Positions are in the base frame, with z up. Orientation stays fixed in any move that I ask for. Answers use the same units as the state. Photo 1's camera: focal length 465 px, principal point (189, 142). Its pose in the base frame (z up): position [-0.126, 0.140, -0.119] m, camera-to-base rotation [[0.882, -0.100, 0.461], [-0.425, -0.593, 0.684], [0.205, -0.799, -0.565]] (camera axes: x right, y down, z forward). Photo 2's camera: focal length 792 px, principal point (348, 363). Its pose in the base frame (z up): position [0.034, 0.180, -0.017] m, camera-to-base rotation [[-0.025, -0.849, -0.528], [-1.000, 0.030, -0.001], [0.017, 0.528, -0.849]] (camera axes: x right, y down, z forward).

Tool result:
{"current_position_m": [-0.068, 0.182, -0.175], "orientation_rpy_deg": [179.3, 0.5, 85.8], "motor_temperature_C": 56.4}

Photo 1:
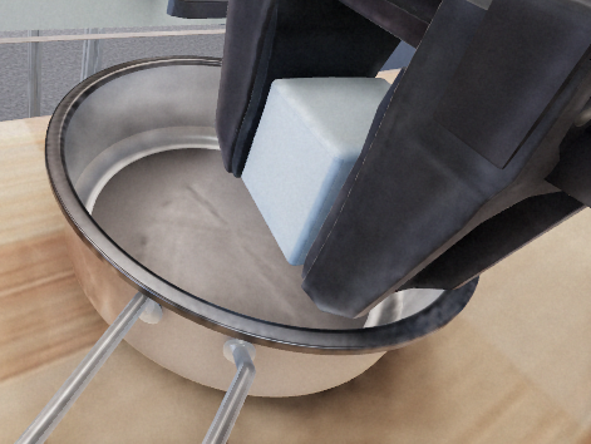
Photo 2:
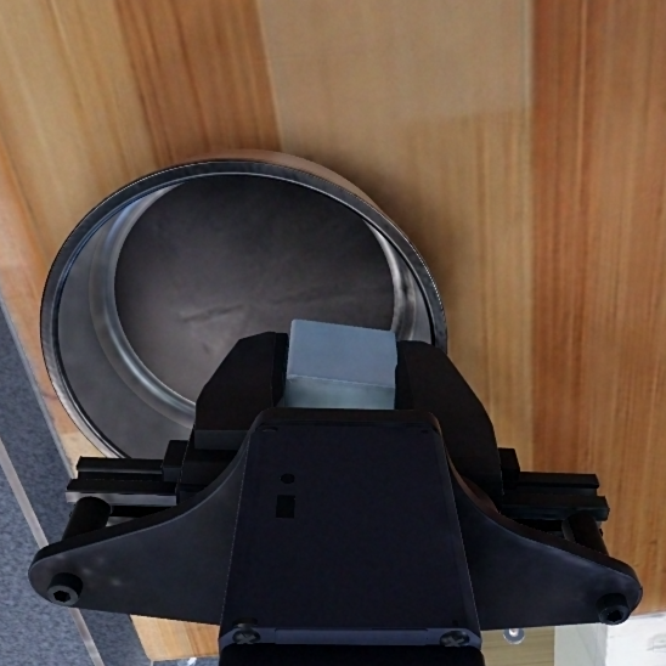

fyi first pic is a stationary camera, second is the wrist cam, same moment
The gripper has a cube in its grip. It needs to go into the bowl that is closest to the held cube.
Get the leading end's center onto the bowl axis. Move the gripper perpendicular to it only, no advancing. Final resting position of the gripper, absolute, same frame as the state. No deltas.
[-0.066, 0.203, -0.175]
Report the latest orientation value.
[179.3, 0.5, 85.8]
